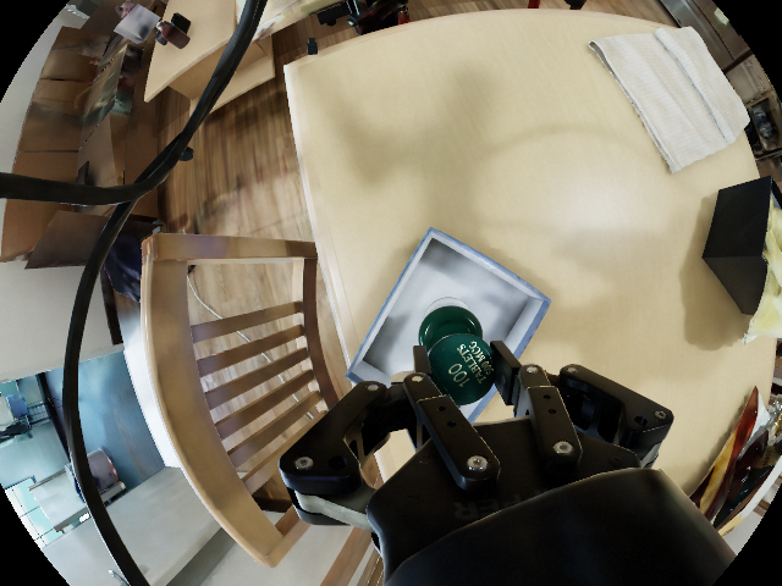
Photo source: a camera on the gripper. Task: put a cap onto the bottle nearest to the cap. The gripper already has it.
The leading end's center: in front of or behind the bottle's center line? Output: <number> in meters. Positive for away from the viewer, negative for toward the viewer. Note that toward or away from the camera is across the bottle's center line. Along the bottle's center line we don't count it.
+0.0059

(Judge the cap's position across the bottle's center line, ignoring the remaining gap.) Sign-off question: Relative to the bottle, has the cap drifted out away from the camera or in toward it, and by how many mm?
Out away from the camera, 5.9 mm

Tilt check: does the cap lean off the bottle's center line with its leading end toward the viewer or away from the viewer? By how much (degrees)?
Away, 12°

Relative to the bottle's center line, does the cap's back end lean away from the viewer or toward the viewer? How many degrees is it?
Toward, 12°

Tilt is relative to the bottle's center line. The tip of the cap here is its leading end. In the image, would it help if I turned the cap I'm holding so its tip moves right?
Yes

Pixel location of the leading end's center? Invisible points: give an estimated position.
[457, 367]

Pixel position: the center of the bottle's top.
[452, 346]

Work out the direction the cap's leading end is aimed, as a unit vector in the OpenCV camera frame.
[0.05, 0.16, 0.99]
